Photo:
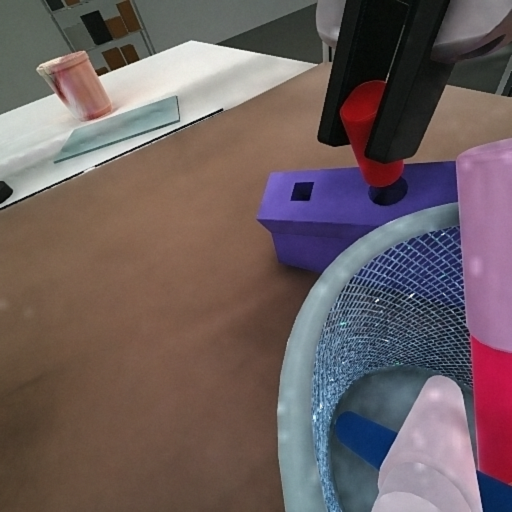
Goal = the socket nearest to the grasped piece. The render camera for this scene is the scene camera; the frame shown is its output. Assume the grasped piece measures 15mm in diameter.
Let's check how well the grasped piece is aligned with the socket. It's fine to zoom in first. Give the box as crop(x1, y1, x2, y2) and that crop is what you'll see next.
crop(270, 30, 500, 260)
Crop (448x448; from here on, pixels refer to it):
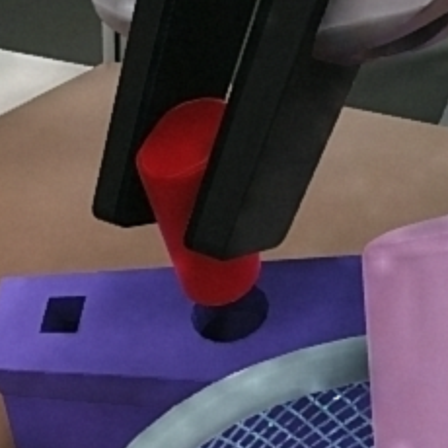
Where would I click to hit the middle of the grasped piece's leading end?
(220, 277)
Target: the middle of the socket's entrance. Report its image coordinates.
(228, 311)
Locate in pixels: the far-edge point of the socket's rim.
(223, 282)
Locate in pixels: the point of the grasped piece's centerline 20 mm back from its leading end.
(205, 218)
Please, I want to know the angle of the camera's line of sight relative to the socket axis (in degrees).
32.0
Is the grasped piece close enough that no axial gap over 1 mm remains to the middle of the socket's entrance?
no
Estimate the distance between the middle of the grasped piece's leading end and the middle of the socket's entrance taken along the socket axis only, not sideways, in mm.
16.5
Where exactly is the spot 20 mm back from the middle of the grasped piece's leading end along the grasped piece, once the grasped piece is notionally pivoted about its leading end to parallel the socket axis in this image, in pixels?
(208, 212)
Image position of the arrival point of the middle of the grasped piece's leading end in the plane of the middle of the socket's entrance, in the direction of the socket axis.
(227, 317)
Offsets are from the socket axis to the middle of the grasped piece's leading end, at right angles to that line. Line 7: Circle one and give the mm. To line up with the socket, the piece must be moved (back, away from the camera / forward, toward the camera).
Back, away from the camera, 1.6 mm
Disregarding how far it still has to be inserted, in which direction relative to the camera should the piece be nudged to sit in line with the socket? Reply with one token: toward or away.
away
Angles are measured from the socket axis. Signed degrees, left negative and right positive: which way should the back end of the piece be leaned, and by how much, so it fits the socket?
+2.1°
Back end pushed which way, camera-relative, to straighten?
Away from the camera.
